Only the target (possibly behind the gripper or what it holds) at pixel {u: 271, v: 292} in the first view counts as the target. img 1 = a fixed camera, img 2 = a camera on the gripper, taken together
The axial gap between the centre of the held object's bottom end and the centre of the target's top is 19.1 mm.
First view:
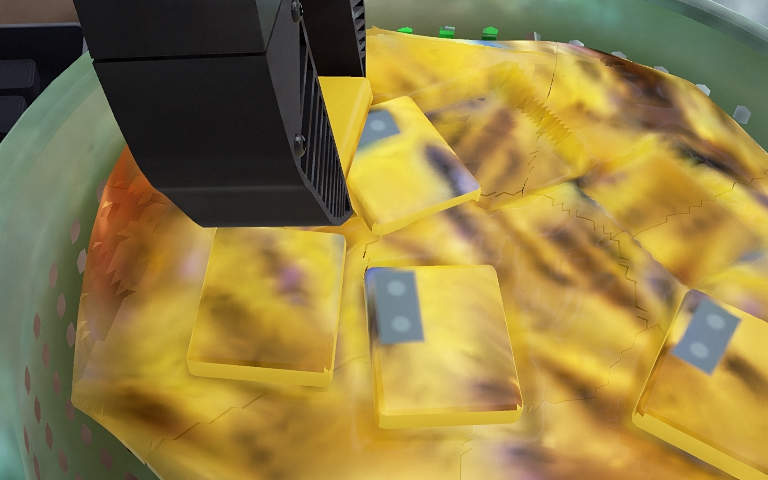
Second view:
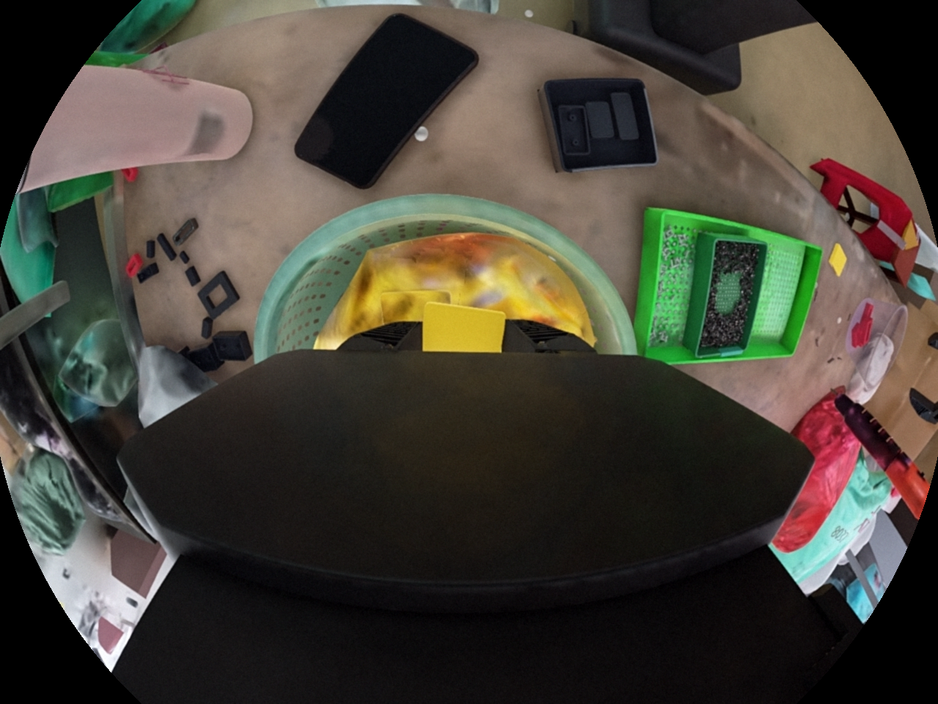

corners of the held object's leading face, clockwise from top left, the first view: [253, 94], [376, 96], [335, 223], [199, 216]
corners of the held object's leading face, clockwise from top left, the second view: [426, 301], [505, 312], [495, 372], [419, 361]
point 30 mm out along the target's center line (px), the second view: [407, 345]
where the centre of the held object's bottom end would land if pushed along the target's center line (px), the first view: [290, 208]
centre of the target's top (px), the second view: [416, 321]
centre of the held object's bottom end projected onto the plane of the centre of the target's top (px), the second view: [462, 322]

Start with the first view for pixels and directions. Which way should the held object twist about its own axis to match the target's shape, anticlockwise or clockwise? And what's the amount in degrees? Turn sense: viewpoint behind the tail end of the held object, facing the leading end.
9° anticlockwise

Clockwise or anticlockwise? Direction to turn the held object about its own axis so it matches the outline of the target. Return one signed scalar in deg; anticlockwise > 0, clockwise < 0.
9

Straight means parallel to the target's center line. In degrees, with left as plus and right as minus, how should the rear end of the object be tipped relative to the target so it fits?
-15°

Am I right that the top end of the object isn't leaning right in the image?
Yes
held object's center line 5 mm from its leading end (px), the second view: [461, 339]
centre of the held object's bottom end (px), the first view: [290, 154]

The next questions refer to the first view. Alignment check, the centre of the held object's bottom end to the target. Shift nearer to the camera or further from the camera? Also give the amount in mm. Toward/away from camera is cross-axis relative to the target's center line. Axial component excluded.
25.5 mm nearer

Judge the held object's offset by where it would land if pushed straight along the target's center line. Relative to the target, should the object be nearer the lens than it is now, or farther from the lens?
Nearer
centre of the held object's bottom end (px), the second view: [461, 337]
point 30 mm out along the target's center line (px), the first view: [268, 207]
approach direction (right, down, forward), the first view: [-0.08, 0.62, 0.78]

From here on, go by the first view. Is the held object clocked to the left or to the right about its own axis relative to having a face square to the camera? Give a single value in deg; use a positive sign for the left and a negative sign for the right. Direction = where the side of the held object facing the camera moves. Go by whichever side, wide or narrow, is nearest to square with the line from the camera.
30

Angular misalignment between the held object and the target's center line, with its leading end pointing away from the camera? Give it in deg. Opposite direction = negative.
-2

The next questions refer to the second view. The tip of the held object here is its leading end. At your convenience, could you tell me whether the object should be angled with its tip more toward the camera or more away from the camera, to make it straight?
Toward

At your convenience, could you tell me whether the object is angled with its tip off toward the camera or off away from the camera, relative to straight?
Away

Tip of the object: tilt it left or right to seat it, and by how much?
Left by 3°
